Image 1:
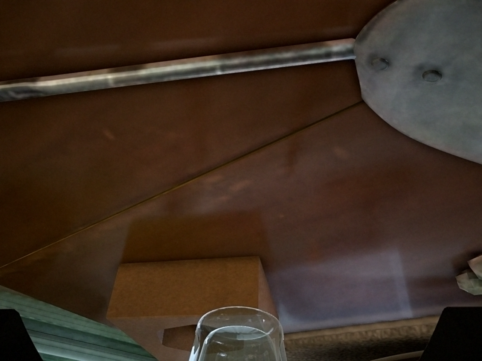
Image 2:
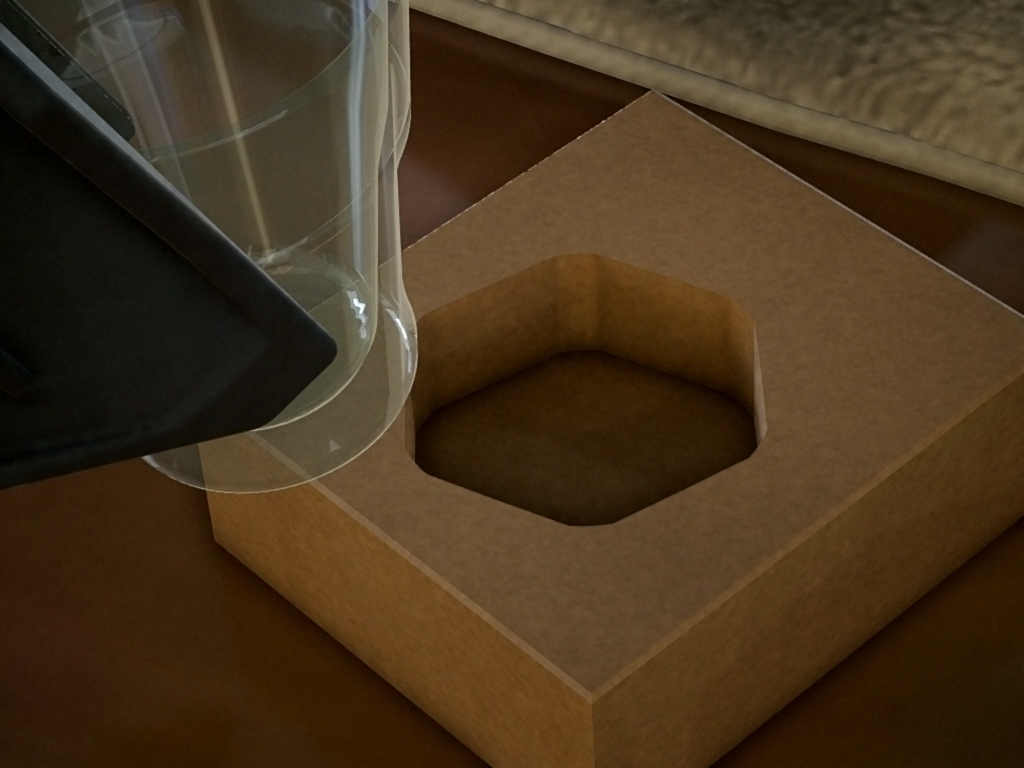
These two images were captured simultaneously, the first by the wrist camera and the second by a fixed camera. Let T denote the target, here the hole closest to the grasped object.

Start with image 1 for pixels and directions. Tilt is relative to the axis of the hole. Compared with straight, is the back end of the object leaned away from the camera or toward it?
Toward the camera
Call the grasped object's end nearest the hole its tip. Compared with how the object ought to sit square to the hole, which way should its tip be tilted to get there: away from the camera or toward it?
Toward it
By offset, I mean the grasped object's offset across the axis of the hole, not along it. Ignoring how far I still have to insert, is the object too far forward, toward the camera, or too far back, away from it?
It's too far forward.
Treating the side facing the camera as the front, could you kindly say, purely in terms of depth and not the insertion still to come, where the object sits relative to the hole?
In front of it
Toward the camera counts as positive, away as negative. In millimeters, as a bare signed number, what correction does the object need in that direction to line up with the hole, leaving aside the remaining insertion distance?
-33
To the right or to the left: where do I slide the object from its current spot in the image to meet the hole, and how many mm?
To the left, 17 mm
